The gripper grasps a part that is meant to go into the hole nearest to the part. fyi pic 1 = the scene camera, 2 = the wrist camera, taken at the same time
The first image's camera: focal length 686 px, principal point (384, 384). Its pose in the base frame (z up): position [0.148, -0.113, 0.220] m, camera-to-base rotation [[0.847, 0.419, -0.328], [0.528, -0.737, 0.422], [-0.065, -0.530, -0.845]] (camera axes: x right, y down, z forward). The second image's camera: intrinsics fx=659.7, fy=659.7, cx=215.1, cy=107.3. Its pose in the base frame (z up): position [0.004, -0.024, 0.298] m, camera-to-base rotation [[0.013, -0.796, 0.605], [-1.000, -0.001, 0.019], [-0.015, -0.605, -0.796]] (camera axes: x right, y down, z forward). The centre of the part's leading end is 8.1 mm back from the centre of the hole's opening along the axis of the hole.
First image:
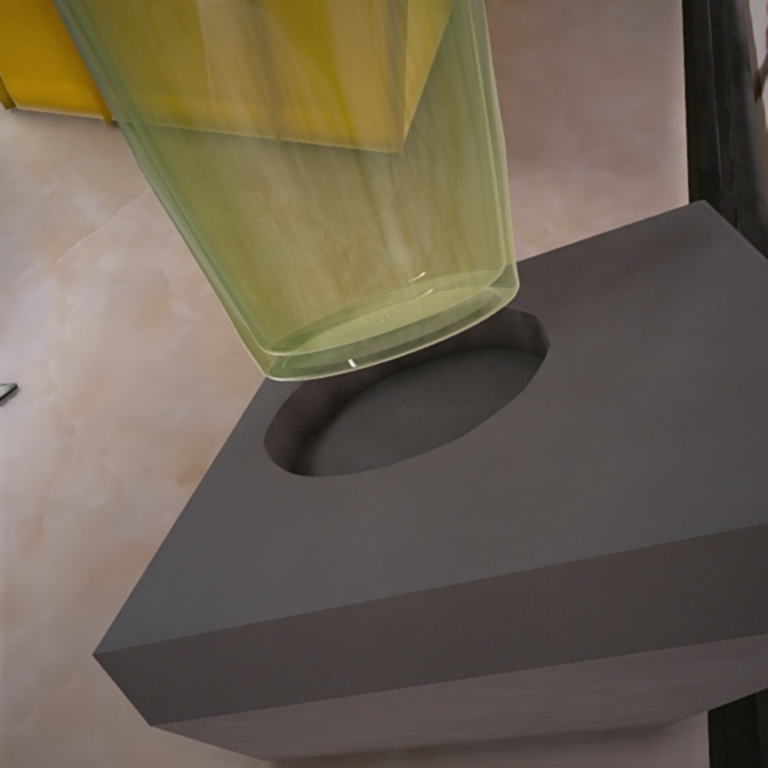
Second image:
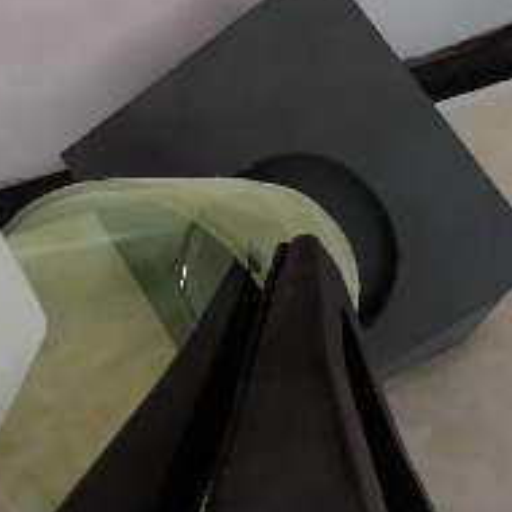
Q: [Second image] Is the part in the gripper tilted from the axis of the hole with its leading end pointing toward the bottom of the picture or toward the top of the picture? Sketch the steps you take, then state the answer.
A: Leading end at (265, 276)
50 mm back along its center line: (199, 324)
If it were straight, that would be at (228, 313)
The difference has a component of 13.5 px toward the bottom of the picture
At about 3.94 px/mm, that's 13.5 / 3.94 = 3.4 mm
Its tail end leans asin(3.4 / 50) = 4° that way, so its leading end points toward the top of the picture
Answer: up

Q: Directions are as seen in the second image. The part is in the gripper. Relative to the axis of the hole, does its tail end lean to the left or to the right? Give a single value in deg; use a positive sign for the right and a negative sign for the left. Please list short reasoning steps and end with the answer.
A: Leading end at (265, 276)
50 mm back along its center line: (199, 324)
If it were straight, that would be at (228, 313)
The difference has a component of 30.4 px to the left
At about 3.74 px/mm, that's 30.4 / 3.74 = 8.1 mm
Its tail end leans asin(8.1 / 50) = 9° that way, so its leading end points to the right
Answer: -9

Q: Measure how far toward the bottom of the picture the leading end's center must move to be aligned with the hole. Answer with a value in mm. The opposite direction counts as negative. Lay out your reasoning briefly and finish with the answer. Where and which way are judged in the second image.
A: Leading end at (265, 276), hole at (295, 251)
Gap along the axis ≈ 8.1 mm
Pushed straight in, it lands at (270, 271)
Its miss has a component of 21.4 px toward the bottom of the picture
Scale that way ≈ 2.98 px/mm
Offset = 21.4 / 2.98 = 7.2 mm
Answer: -7.2
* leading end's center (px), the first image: (390, 330)
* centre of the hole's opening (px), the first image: (401, 380)
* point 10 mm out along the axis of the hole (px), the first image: (384, 342)
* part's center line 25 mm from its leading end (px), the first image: (354, 226)
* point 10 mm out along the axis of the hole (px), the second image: (290, 256)
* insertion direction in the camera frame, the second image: [0.26, 0.06, 0.96]
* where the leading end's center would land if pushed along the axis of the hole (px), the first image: (402, 360)

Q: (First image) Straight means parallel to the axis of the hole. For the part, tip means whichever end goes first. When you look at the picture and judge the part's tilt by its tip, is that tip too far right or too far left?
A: The tip is too far left.

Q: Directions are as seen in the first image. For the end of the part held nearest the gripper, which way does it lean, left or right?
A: right
